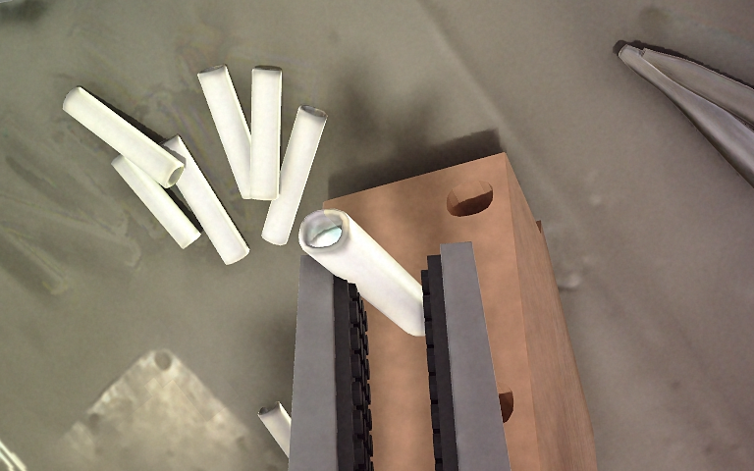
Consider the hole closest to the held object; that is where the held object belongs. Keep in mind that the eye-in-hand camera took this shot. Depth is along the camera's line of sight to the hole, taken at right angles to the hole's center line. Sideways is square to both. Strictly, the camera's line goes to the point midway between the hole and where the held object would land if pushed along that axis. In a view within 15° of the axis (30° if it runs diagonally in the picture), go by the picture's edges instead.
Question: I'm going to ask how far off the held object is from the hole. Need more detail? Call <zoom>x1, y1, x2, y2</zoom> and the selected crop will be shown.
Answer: <zoom>220, 70, 610, 460</zoom>
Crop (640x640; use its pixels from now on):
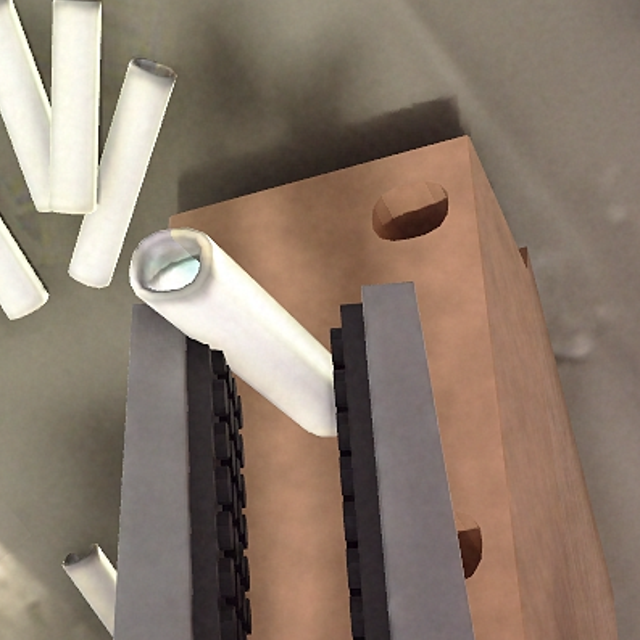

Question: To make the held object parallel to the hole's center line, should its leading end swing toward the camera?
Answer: Yes

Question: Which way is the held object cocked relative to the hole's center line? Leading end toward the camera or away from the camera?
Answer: Away

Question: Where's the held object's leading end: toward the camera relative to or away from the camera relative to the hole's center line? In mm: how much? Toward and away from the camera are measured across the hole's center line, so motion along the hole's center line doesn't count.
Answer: Away, 4.0 mm

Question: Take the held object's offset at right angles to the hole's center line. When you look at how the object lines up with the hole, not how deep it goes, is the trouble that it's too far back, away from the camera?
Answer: Yes

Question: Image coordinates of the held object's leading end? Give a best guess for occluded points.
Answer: [335, 408]

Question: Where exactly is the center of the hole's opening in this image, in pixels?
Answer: [436, 549]

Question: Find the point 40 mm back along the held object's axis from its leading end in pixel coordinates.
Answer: [170, 264]

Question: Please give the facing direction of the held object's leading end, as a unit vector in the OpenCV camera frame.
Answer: [0.37, 0.37, 0.85]

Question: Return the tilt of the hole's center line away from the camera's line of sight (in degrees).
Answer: 32°

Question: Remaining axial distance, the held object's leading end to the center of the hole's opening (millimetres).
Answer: 26.7 mm

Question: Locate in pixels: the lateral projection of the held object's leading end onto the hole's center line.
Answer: [357, 430]

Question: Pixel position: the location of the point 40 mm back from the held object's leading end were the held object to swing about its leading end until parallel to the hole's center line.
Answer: [169, 161]

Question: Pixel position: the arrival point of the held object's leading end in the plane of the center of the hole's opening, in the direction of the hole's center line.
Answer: [415, 527]
